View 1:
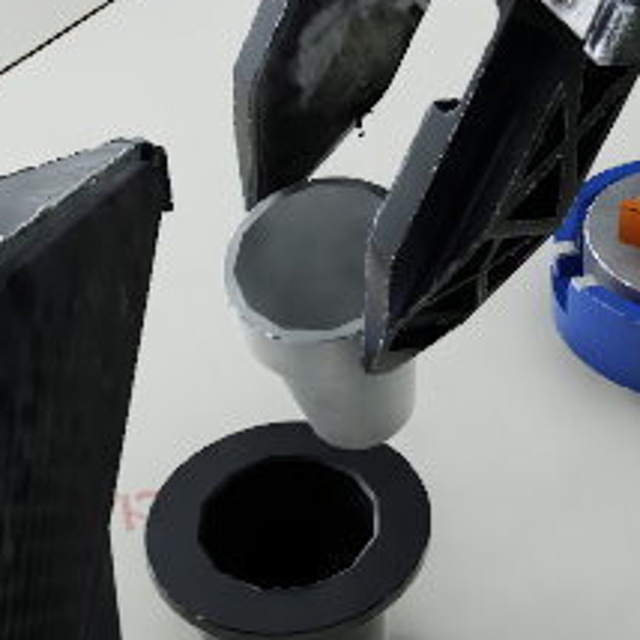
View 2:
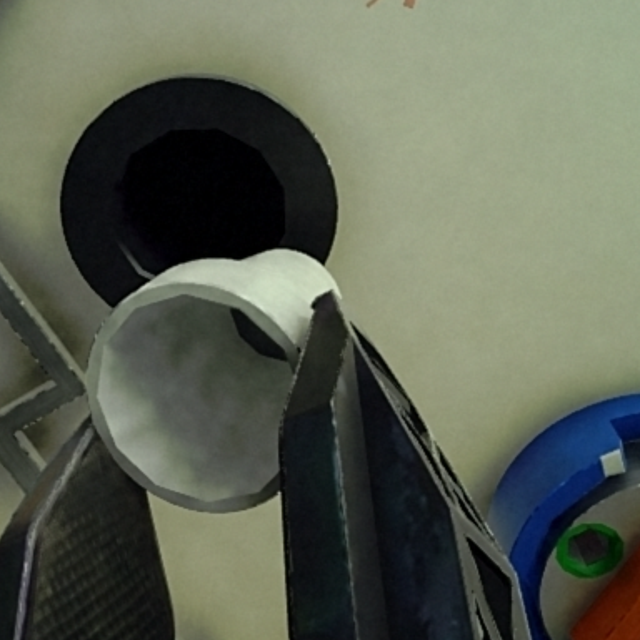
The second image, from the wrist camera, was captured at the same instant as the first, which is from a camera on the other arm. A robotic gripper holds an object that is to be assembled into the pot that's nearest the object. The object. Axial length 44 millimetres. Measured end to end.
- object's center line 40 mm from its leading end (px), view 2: (206, 389)
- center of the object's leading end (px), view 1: (361, 399)
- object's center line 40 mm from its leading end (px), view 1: (326, 269)
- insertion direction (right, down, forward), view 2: [0.07, -0.35, 0.93]
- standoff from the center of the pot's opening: 13 mm
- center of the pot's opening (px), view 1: (288, 518)
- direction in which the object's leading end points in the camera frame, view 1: [0.08, 0.73, 0.68]
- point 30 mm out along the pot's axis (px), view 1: (282, 386)
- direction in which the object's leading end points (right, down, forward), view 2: [0.36, -0.22, 0.90]
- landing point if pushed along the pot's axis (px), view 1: (362, 454)
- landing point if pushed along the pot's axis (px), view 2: (283, 276)
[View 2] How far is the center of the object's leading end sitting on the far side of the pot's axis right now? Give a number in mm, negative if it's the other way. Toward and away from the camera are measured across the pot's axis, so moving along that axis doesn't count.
+11
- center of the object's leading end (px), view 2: (285, 306)
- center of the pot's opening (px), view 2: (197, 213)
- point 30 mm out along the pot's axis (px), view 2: (187, 277)
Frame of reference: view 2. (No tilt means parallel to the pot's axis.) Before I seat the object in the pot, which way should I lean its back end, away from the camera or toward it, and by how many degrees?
Away from the camera, by 6 degrees.
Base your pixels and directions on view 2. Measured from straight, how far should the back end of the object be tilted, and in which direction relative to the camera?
6°, away from the camera
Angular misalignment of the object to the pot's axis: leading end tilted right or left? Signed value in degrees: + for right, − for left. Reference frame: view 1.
+8
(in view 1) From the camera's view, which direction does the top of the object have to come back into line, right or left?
Right
